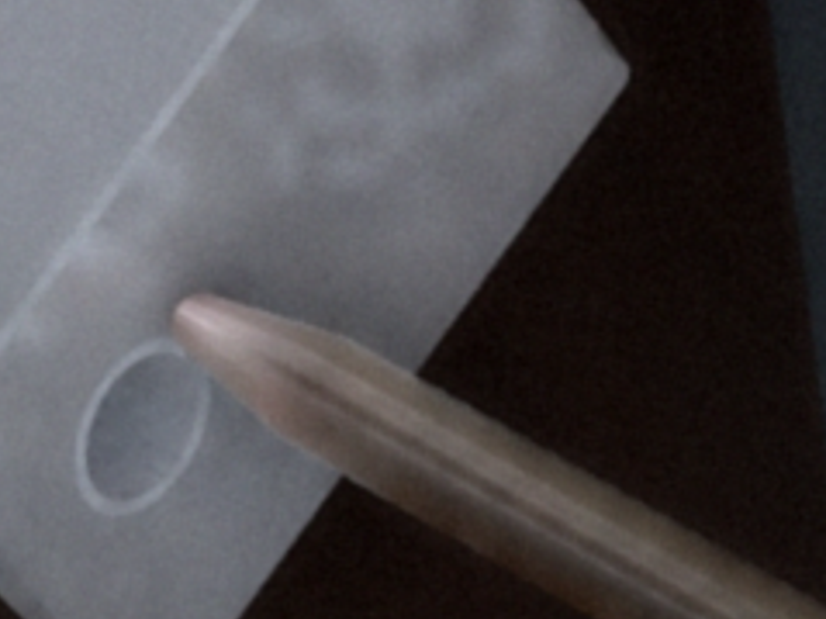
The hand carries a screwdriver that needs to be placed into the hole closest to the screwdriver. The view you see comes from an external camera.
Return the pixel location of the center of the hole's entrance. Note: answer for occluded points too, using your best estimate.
[142, 426]
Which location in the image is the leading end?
[194, 320]
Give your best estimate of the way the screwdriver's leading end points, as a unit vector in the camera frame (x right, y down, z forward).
[-0.59, -0.34, 0.73]
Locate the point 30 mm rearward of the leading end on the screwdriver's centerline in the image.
[570, 534]
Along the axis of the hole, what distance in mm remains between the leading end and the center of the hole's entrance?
1.7 mm
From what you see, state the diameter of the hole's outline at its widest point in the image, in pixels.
160 px
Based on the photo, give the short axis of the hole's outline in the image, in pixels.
97 px
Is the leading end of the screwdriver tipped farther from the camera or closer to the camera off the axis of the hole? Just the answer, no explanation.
farther
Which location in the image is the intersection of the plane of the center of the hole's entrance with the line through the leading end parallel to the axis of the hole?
[170, 308]
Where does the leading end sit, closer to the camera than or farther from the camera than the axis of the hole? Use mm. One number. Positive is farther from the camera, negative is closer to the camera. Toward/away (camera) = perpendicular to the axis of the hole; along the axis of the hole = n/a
-2.3
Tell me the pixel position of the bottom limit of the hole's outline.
[106, 498]
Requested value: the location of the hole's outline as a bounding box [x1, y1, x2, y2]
[85, 352, 198, 501]
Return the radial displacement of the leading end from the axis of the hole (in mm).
6.4 mm
